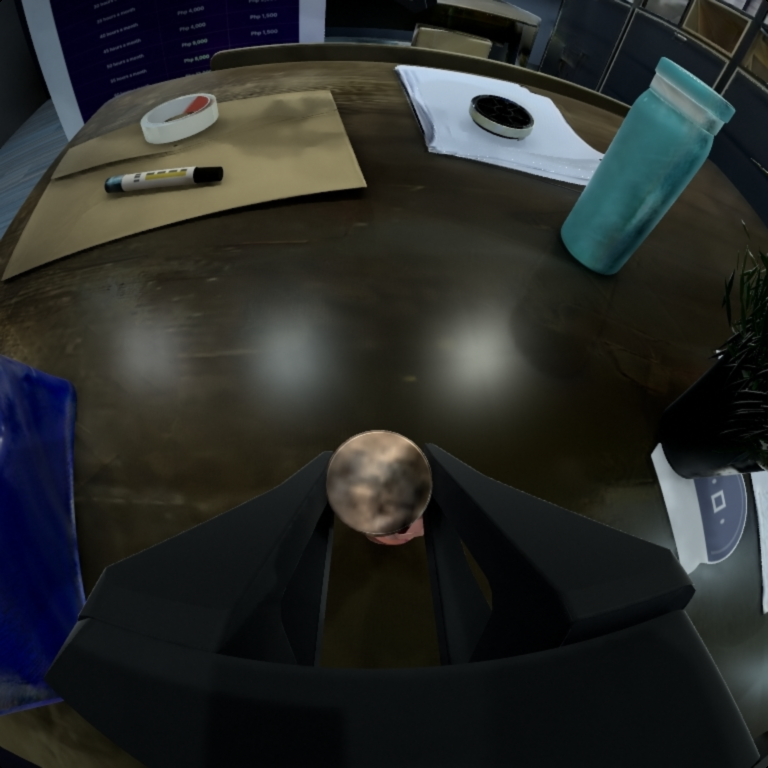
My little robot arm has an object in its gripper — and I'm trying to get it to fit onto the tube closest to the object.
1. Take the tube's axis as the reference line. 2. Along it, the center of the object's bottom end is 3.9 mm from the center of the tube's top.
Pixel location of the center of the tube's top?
[406, 509]
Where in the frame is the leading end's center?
[378, 498]
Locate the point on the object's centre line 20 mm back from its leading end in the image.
[378, 490]
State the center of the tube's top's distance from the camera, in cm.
13.0 cm
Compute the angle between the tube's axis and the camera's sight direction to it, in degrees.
11
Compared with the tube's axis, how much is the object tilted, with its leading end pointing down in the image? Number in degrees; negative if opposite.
0
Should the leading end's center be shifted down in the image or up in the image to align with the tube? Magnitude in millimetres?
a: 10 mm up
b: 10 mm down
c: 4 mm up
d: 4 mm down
d
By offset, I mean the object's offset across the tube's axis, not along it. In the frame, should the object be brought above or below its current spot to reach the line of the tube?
Below
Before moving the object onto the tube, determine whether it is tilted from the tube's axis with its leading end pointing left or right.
right
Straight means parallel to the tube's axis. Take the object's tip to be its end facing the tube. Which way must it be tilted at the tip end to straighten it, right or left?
left
